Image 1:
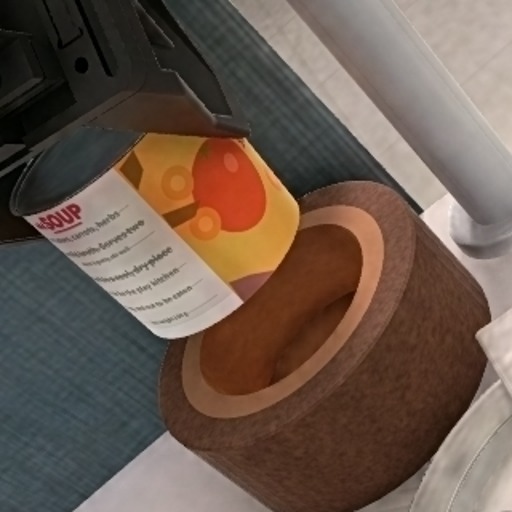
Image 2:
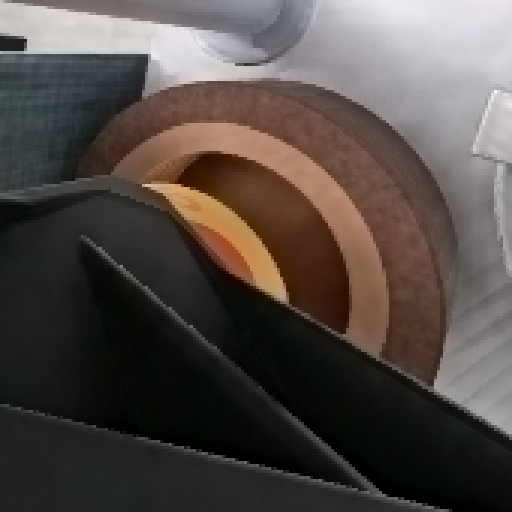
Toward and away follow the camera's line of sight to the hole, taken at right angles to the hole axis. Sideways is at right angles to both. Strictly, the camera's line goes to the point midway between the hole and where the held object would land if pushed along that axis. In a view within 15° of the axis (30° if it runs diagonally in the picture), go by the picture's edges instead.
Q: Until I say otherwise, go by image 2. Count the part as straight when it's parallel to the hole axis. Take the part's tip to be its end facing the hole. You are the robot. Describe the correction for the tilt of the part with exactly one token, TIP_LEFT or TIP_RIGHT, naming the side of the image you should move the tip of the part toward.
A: TIP_LEFT

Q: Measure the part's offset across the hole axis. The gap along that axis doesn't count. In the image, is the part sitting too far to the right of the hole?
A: No

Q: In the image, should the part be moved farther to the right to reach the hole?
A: Yes

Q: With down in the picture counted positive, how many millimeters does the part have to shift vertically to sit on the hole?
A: -2 mm

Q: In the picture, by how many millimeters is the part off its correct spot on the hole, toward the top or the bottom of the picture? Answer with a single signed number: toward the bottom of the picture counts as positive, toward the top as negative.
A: +2 mm

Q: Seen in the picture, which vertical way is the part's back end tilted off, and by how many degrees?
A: Up, 3.7°

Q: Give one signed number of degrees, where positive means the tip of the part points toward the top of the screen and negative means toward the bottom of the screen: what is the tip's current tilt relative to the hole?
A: -3.7
